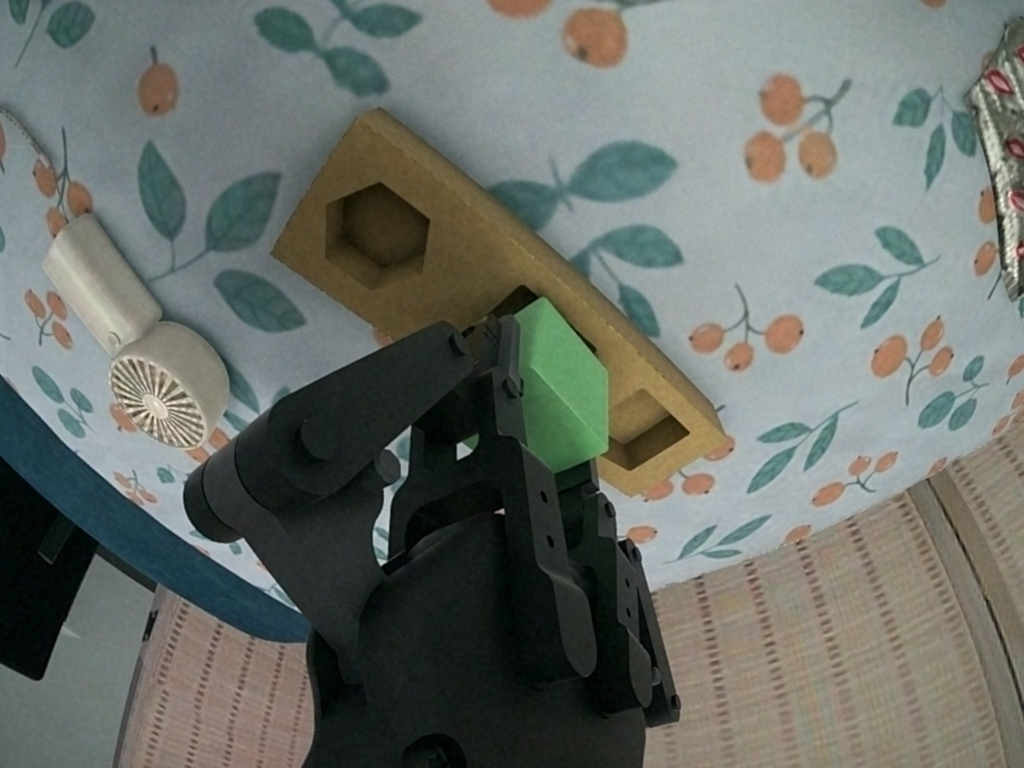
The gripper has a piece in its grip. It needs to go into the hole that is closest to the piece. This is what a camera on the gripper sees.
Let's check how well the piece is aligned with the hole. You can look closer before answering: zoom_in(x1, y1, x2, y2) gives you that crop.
zoom_in(340, 190, 660, 510)
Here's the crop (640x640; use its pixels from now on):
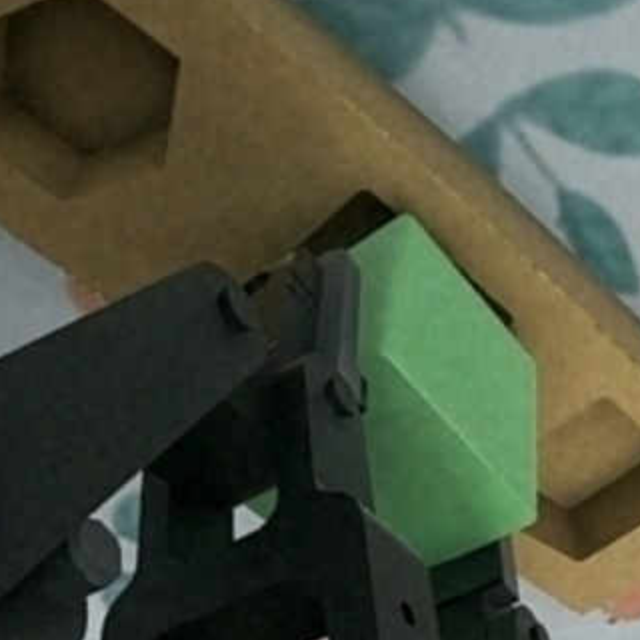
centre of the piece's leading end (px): (390, 339)
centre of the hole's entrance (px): (366, 320)
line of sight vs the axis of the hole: 36°
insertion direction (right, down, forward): [0.02, -0.65, 0.76]
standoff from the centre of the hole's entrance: 4.7 mm
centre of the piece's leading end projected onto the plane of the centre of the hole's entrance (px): (390, 324)
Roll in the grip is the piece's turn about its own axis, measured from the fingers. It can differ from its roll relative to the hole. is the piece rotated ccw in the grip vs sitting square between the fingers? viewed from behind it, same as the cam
yes
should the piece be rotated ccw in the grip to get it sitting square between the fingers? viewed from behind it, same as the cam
no
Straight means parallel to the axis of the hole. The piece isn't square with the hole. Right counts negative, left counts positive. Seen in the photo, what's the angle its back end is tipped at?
8°
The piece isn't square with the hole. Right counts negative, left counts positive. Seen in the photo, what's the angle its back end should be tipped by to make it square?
-8°
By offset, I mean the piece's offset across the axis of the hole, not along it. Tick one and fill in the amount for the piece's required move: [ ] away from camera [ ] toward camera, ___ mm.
Toward camera, 0.8 mm
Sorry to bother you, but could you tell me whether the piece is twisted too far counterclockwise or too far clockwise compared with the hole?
Clockwise
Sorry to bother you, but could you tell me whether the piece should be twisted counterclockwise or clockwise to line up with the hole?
Counterclockwise
